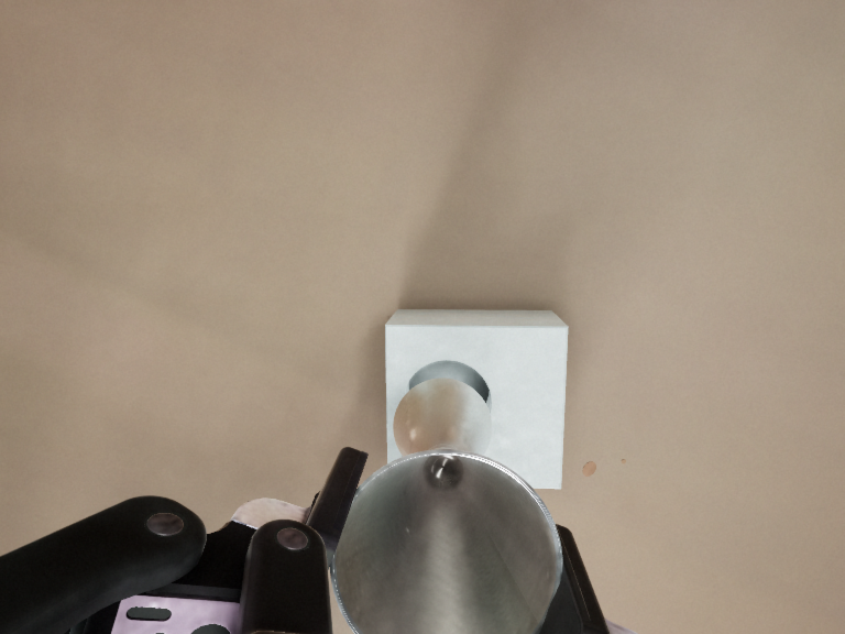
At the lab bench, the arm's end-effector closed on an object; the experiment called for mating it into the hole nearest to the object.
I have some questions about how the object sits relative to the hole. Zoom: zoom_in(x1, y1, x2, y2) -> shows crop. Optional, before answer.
zoom_in(250, 194, 690, 634)
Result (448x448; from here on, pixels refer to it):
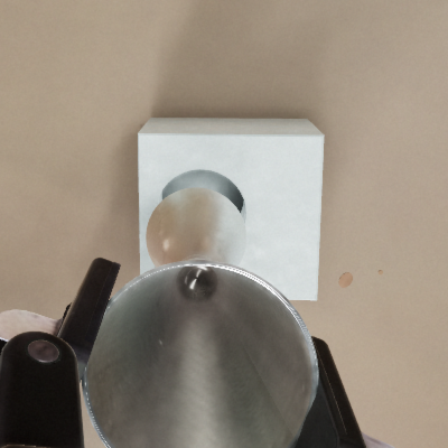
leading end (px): [196, 237]
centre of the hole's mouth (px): [201, 213]
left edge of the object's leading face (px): [146, 231]
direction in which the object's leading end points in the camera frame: [0.03, -0.03, 1.00]
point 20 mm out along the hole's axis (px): [199, 227]
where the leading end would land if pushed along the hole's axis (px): [199, 210]
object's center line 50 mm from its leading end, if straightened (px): [189, 295]
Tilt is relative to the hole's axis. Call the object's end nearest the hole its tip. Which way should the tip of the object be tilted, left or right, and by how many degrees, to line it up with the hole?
Right, 1.9 degrees
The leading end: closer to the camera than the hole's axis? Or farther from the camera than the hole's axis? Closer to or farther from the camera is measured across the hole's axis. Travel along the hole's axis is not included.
closer
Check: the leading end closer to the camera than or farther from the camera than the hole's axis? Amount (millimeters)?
closer, 1 mm
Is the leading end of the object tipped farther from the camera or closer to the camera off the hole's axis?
farther
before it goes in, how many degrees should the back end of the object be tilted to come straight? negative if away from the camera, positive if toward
-8.1°
